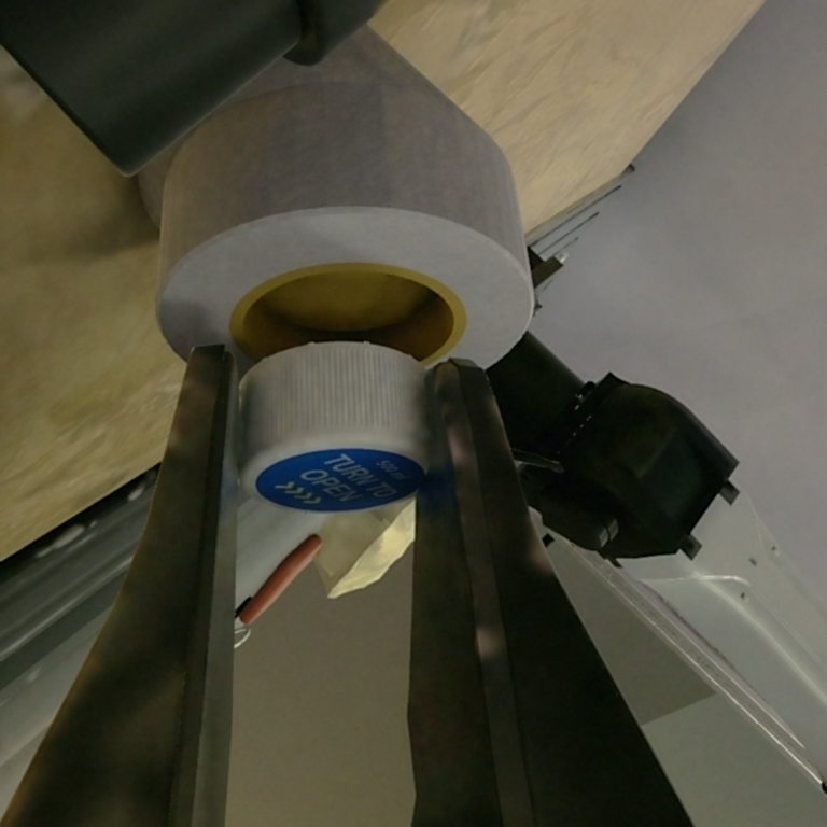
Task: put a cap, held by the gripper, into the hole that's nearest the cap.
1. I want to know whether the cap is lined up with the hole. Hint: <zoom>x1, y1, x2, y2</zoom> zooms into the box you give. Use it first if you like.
<zoom>130, 200, 560, 630</zoom>
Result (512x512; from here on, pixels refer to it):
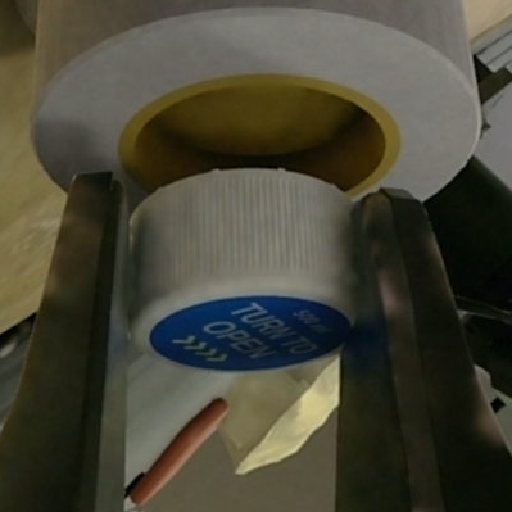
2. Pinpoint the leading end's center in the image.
[246, 228]
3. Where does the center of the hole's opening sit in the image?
[261, 156]
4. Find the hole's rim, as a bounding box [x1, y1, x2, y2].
[134, 84, 385, 211]
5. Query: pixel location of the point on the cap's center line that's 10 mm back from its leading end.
[249, 298]
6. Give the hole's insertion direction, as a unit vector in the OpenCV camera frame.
[-0.08, -0.92, 0.39]
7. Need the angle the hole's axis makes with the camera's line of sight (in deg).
60.1
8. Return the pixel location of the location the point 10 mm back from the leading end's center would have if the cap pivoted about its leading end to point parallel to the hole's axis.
[249, 300]
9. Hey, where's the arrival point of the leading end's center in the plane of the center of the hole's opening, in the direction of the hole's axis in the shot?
[244, 188]
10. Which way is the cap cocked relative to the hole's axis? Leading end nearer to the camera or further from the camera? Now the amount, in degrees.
3.8 deg further
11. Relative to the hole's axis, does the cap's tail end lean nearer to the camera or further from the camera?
nearer
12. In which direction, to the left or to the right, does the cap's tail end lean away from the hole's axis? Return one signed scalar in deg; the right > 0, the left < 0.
0.4
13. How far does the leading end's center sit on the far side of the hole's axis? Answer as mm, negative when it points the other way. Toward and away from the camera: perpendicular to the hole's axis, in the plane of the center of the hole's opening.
8.5
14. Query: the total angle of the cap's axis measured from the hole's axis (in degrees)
3.8
